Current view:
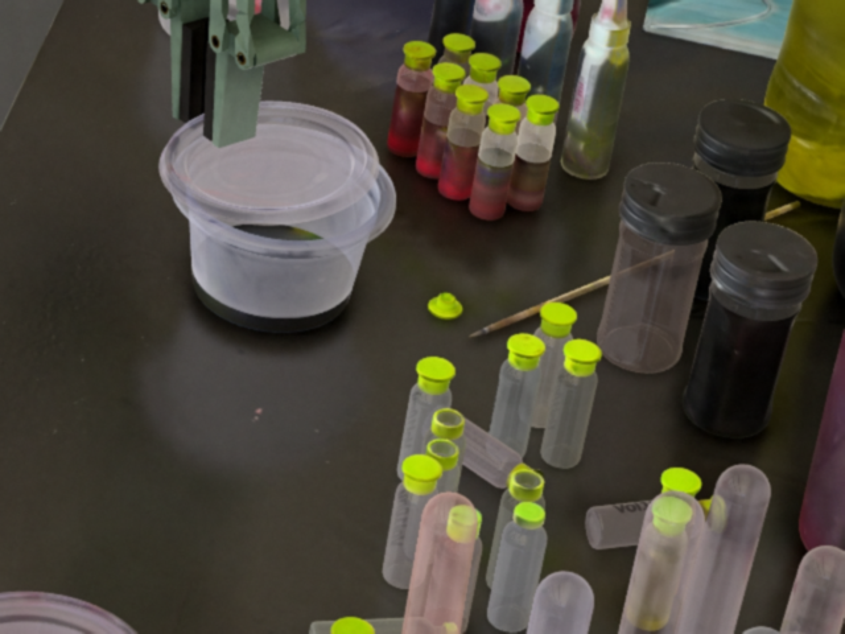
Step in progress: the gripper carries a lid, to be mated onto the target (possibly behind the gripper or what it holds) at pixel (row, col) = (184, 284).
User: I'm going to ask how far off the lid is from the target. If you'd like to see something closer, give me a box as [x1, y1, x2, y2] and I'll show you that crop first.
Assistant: [10, 0, 510, 500]
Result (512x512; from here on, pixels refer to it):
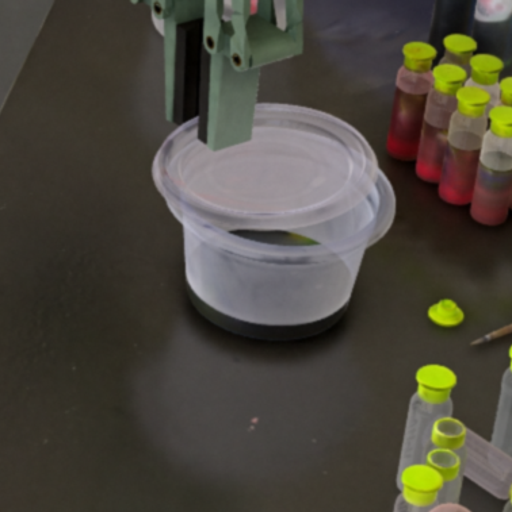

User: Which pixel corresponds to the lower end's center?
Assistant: (265, 170)

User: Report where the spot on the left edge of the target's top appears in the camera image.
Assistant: (164, 173)

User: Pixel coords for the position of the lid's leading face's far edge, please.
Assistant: (273, 111)

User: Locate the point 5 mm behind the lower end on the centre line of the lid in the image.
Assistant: (265, 160)

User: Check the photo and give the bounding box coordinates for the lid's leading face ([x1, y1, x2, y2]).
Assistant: [152, 111, 378, 232]

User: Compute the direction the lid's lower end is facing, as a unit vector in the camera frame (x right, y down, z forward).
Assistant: [-0.02, 0.81, 0.58]

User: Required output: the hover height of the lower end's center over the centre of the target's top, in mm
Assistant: 8 mm

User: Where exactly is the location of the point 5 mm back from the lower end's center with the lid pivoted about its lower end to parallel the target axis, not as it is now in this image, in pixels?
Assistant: (266, 160)

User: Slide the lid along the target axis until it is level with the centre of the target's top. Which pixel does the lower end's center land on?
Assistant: (263, 185)

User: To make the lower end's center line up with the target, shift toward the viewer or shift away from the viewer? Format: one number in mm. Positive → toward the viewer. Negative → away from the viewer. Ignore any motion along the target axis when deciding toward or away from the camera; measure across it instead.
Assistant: 1

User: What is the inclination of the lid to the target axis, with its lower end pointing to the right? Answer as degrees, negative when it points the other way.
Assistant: 7

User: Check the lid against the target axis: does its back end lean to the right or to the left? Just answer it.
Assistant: Left

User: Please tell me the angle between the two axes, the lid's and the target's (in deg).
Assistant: 7 deg
